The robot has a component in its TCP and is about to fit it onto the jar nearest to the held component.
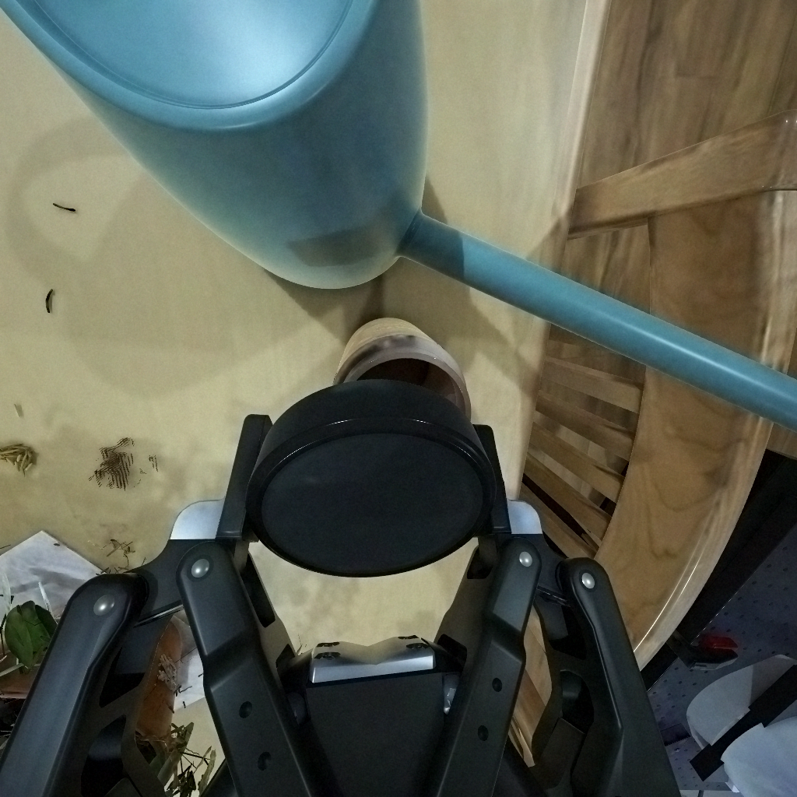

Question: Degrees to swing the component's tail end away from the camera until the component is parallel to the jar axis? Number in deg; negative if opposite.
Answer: -14
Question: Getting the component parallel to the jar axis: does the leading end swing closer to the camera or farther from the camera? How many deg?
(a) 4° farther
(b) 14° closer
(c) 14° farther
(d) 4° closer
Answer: c
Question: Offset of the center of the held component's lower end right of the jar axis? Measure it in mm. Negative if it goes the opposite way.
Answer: -15.4
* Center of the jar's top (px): (404, 419)
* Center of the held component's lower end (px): (374, 471)
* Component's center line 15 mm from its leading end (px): (376, 509)
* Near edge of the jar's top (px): (395, 352)
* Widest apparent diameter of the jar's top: 138 px
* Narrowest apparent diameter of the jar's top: 125 px
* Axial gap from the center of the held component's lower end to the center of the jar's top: 42.8 mm
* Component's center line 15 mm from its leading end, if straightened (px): (375, 500)
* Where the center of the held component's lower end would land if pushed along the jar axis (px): (372, 421)
